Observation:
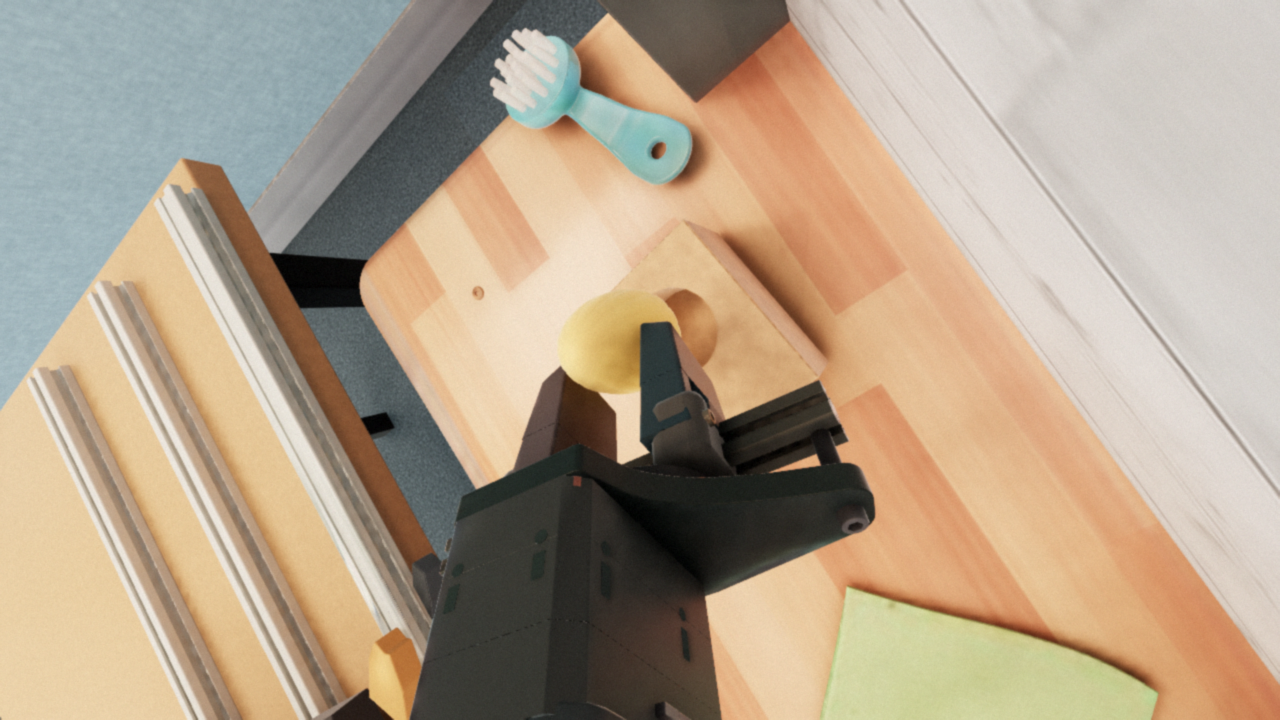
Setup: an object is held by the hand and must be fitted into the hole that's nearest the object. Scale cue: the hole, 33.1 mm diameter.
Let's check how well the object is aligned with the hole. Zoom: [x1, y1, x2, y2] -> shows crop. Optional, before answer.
[550, 230, 830, 510]
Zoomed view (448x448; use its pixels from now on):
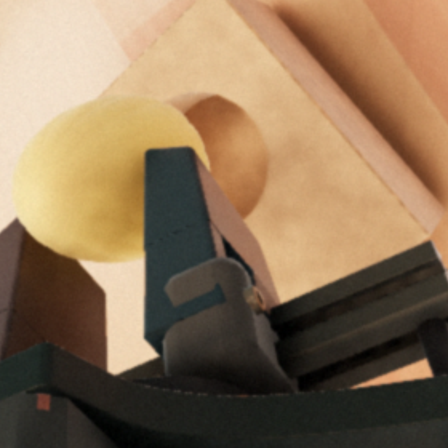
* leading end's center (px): (131, 176)
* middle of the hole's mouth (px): (196, 164)
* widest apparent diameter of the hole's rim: 145 px
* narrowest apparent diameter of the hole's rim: 137 px
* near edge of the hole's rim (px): (266, 152)
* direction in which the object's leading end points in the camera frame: [0.32, -0.09, 0.94]
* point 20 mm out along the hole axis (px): (166, 170)
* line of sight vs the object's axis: 20°
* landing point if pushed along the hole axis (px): (184, 166)
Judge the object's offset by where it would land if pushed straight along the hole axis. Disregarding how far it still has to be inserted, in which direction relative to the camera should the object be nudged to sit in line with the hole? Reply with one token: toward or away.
toward
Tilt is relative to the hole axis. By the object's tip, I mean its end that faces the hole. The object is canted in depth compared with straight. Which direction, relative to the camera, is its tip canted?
Away from the camera
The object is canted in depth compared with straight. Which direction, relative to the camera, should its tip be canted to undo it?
Toward the camera
